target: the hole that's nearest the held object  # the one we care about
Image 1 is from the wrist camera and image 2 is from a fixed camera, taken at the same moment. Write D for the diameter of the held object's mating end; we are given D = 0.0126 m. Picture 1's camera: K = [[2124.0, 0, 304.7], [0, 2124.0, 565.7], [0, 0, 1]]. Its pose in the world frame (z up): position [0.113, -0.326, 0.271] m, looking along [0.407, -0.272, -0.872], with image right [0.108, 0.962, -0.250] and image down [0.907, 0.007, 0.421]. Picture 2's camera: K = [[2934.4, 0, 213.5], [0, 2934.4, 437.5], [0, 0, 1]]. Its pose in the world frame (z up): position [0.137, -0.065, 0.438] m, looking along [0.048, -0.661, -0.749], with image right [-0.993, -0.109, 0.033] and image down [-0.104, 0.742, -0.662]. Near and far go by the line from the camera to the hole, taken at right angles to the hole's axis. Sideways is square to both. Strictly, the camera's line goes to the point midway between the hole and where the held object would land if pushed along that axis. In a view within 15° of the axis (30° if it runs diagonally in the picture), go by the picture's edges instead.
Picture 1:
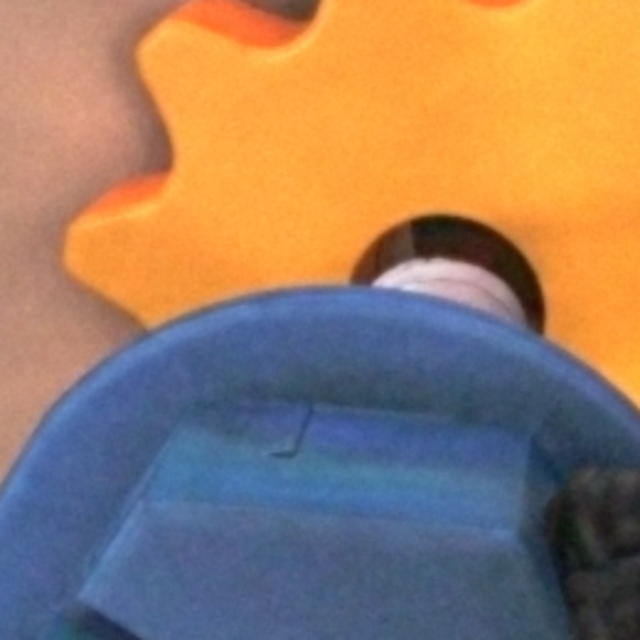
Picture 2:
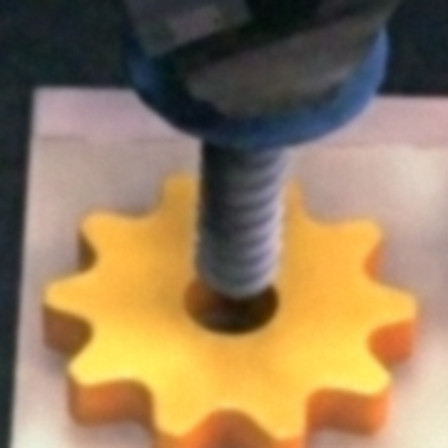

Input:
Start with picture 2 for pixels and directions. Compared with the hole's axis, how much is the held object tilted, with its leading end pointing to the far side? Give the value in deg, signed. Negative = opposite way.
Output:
7

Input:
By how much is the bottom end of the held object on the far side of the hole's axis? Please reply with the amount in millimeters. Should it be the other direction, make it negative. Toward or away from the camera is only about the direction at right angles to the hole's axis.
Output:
-0.3

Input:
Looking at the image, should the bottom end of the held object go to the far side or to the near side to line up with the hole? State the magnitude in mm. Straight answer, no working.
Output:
0.3 mm to the far side
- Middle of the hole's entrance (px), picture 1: (444, 313)
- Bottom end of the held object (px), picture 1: (429, 342)
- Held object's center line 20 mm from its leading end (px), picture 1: (399, 452)
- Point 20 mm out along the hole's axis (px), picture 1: (378, 422)
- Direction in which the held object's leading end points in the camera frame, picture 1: [0.14, -0.40, 0.91]
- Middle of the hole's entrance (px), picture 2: (230, 300)
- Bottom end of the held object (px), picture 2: (233, 270)
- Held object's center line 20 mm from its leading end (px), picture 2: (240, 179)
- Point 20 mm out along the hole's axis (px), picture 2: (236, 198)
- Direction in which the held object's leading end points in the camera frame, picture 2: [-0.04, 0.57, 0.82]
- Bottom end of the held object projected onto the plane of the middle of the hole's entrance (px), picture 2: (231, 301)
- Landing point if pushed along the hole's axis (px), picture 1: (448, 311)

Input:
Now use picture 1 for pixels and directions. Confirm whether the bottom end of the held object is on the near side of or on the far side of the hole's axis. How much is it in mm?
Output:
0.3 mm to the near side

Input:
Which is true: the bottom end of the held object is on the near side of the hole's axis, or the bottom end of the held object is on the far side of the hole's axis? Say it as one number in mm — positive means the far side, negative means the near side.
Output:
-0.3
